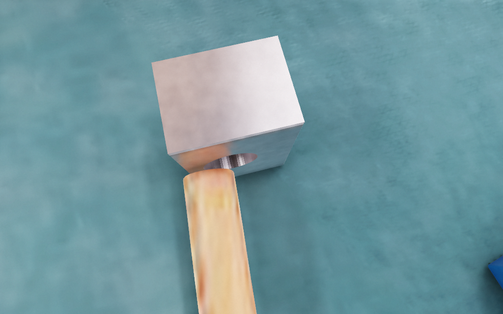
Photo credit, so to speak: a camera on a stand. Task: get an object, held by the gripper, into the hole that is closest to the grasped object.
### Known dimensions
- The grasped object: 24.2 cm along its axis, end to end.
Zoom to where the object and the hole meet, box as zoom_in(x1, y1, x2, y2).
zoom_in(110, 94, 330, 314)
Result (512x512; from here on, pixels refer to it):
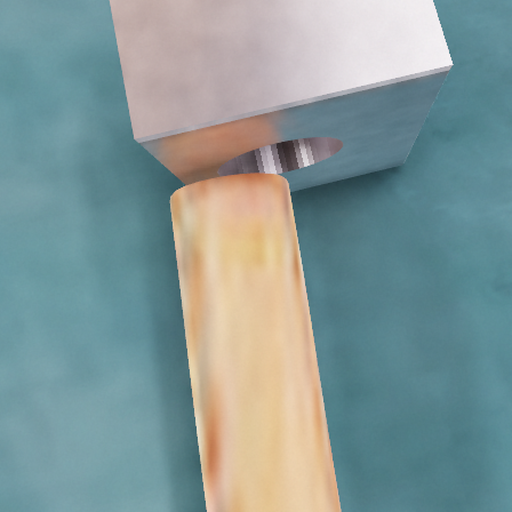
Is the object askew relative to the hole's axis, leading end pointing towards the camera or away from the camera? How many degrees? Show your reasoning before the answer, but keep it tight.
Leading end at (229, 186)
50 mm back along its center line: (263, 423)
If it were straight, that would be at (278, 421)
The difference has a component of 0.8 px away from the camera
At about 0.73 px/mm, that's 0.8 / 0.73 = 1.1 mm
Its back end leans asin(1.1 / 50) = 1° that way, so its leading end points towards the camera
So: towards, 1 degree
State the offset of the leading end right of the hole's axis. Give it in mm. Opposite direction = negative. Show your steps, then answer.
Leading end at (229, 186), hole at (281, 159)
Gap along the axis ≈ 2.2 mm
Pushed straight in, it lands at (227, 176)
Its miss has a component of 56.5 px left
Scale that way ≈ 4.57 px/mm
Offset = 56.5 / 4.57 = 12.4 mm
So: -12.4
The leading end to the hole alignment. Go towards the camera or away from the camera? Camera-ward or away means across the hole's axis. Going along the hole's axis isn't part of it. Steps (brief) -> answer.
Leading end at (229, 186), hole at (281, 159)
Gap along the axis ≈ 2.2 mm
Pushed straight in, it lands at (227, 176)
Its miss has a component of 4.8 px away from the camera
Scale that way ≈ 1.07 px/mm
Offset = 4.8 / 1.07 = 4.5 mm
So: towards
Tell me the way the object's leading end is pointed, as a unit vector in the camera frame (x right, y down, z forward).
[-0.17, -0.96, 0.23]
